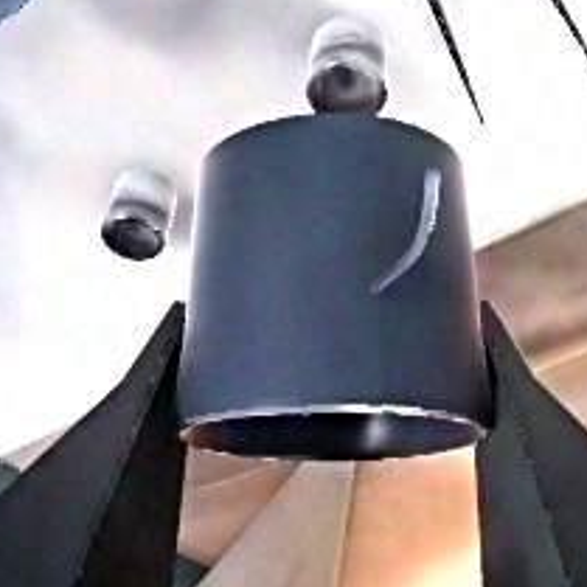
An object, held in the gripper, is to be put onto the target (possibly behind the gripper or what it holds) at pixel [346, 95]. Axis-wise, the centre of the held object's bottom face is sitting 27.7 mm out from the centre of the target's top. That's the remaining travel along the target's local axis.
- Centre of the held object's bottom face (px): [331, 181]
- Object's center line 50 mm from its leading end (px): [332, 439]
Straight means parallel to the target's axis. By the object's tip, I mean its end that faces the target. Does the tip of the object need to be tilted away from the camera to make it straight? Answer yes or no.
yes
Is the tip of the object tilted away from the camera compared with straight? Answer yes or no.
no
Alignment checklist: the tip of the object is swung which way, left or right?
left
